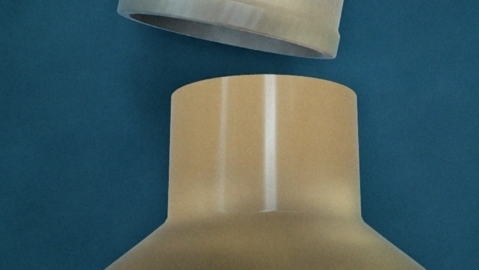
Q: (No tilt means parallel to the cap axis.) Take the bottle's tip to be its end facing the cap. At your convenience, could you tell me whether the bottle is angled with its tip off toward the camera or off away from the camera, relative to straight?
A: Away
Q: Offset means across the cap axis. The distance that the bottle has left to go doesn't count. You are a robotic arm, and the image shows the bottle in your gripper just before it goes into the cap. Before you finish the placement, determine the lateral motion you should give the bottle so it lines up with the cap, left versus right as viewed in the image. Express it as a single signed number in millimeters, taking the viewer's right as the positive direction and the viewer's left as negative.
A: -9.0 mm
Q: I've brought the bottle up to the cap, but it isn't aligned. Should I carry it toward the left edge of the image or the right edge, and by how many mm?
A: The left edge, 9.0 mm
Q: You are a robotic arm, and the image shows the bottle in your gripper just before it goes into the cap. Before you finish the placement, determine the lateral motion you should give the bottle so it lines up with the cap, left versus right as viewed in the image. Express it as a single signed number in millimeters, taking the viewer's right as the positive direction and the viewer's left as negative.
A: -9.0 mm
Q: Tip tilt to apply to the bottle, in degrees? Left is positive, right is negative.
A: -10.7°
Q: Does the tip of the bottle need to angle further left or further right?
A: Further right
